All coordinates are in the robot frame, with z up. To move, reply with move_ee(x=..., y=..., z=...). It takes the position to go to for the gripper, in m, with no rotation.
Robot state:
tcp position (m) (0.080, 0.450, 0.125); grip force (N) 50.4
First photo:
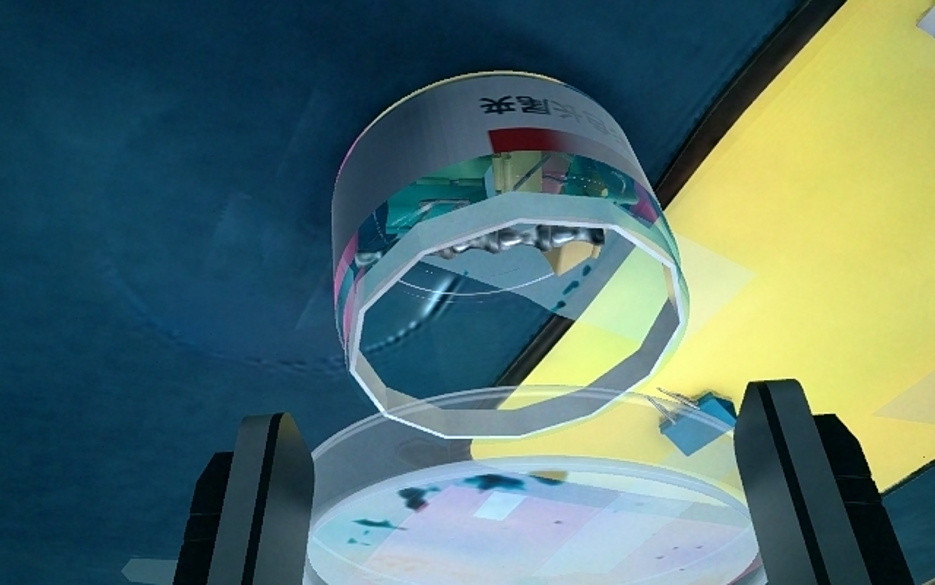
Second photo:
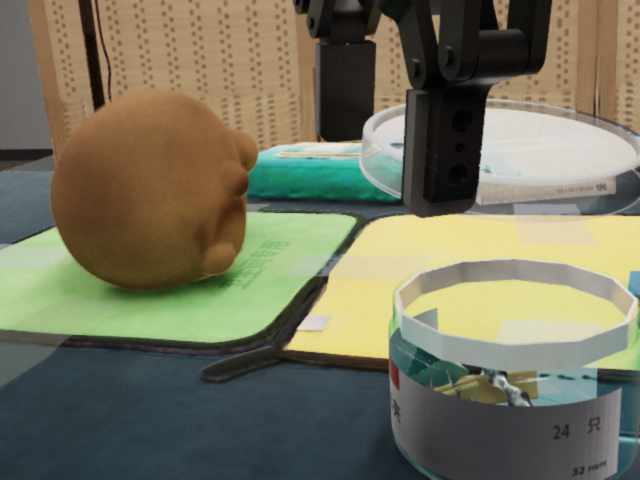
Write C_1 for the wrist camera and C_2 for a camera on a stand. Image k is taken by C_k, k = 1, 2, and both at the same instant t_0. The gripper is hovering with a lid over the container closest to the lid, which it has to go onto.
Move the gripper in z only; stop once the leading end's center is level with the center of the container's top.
move_ee(x=0.080, y=0.450, z=0.069)

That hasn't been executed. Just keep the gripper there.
move_ee(x=0.080, y=0.450, z=0.125)
